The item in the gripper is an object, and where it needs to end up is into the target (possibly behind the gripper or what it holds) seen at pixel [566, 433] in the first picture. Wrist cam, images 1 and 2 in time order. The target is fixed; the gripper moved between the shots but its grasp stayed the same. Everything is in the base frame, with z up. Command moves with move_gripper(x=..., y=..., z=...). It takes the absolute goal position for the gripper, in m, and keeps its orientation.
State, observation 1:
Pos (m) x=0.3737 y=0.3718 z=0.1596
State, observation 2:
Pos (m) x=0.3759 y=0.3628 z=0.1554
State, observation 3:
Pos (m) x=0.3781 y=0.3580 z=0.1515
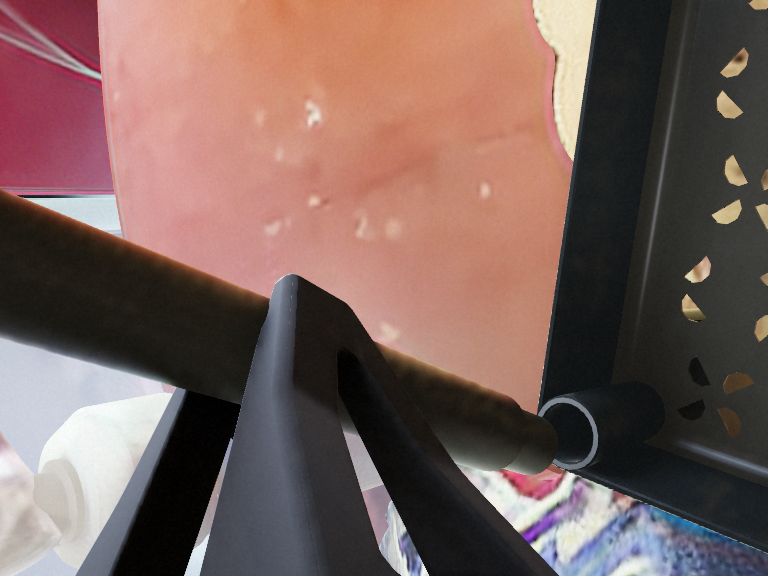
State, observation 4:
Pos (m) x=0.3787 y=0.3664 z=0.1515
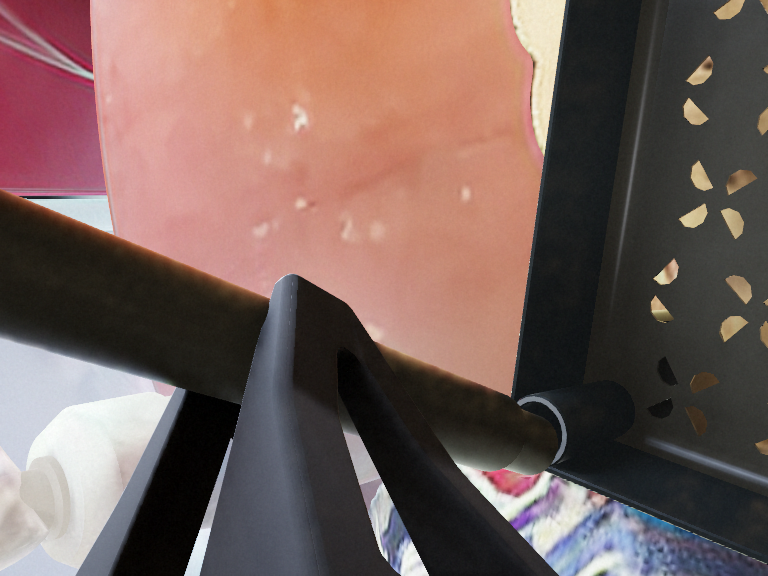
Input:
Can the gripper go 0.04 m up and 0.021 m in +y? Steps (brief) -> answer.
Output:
Now at x=0.3787 y=0.3664 z=0.1515
Move by x=0.0000 y=0.0210 z=0.0400
x: 0.3787 + 0.0000 = 0.3787
y: 0.3664 + 0.0210 = 0.3874
z: 0.1515 + 0.0400 = 0.1915
Final answer: move_gripper(x=0.3787, y=0.3874, z=0.1915)
